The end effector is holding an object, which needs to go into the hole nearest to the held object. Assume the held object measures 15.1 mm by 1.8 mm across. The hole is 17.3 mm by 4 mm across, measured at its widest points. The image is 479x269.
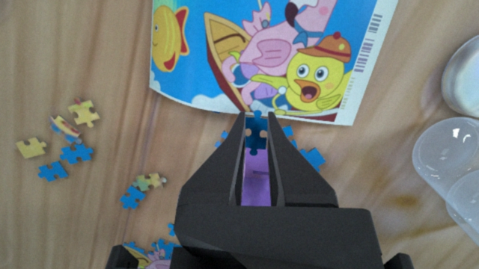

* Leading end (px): [253, 155]
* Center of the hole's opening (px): [265, 173]
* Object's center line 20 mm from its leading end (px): [256, 125]
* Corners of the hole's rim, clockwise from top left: [252, 170], [278, 173], [279, 176], [252, 173]
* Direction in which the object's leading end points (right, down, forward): [-0.09, 0.96, 0.27]
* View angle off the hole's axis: 59 deg
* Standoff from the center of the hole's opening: 0.012 m
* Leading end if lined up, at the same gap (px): [268, 157]
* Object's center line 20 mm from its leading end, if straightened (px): [256, 127]
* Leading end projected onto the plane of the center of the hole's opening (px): [251, 171]
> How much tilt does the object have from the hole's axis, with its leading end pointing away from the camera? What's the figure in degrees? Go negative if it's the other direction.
-8
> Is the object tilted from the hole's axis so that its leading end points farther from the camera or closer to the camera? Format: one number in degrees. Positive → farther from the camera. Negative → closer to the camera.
-8
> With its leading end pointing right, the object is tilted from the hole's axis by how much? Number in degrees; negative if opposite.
1
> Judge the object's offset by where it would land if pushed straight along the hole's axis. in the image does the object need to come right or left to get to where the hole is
right
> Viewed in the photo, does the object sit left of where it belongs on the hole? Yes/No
Yes
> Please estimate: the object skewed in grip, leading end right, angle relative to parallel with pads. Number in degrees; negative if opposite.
-6
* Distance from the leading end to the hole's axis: 0.010 m
